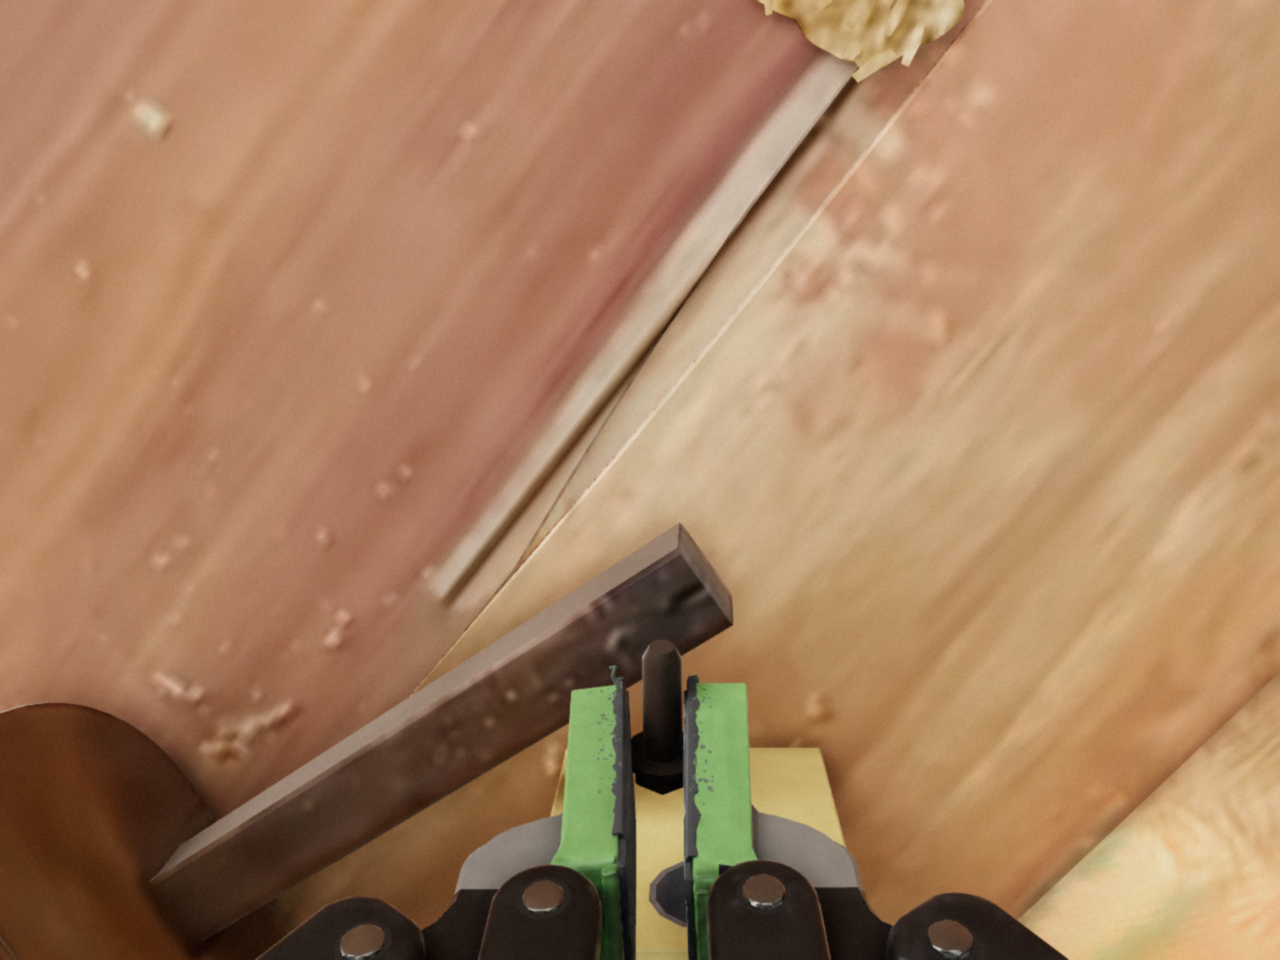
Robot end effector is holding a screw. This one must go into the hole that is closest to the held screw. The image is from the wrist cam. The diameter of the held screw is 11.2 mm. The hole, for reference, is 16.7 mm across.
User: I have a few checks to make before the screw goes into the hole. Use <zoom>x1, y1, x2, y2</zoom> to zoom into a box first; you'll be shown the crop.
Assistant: <zoom>400, 380, 980, 960</zoom>
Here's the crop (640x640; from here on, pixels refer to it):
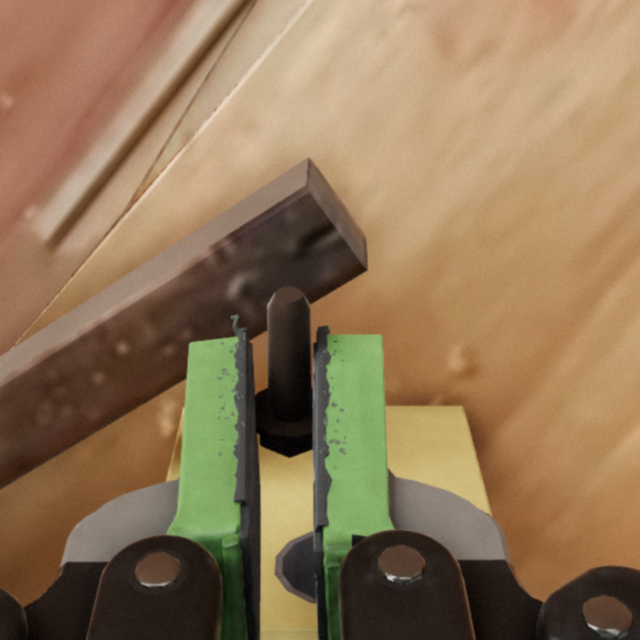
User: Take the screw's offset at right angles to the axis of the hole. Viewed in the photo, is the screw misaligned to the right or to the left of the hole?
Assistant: Left
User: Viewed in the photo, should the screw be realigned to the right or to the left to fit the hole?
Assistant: Right
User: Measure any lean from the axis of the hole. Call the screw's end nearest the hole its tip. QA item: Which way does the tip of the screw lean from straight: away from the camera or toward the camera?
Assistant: The tip leans 11° away from the camera.
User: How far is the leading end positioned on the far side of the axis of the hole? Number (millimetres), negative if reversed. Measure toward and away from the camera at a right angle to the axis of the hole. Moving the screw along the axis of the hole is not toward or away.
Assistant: -6.0
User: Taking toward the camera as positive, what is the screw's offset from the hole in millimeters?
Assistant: 6.0 mm
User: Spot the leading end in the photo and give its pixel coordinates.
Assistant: (290, 436)
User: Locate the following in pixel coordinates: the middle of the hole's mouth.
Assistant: (339, 565)
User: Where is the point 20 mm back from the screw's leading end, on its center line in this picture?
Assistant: (288, 310)
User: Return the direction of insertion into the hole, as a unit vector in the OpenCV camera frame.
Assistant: [0.03, 0.97, 0.22]
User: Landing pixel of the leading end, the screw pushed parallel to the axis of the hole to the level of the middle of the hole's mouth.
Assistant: (293, 591)
